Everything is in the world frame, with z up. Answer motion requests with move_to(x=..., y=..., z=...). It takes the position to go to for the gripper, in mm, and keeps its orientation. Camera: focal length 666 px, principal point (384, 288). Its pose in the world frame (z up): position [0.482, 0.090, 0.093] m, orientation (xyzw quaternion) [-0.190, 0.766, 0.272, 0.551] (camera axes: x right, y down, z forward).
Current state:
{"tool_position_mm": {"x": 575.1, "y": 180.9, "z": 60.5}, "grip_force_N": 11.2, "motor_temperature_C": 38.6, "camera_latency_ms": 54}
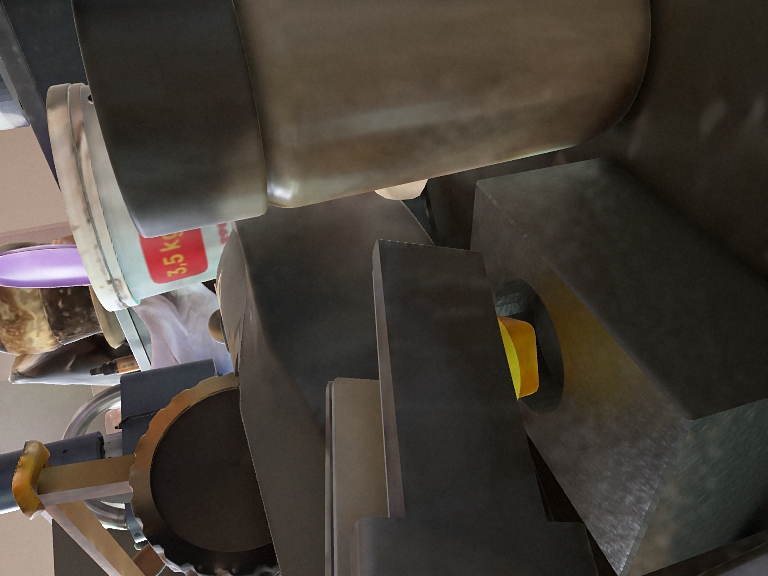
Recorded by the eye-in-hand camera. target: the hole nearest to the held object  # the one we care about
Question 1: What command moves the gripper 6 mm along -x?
move_to(x=569.1, y=180.9, z=60.5)
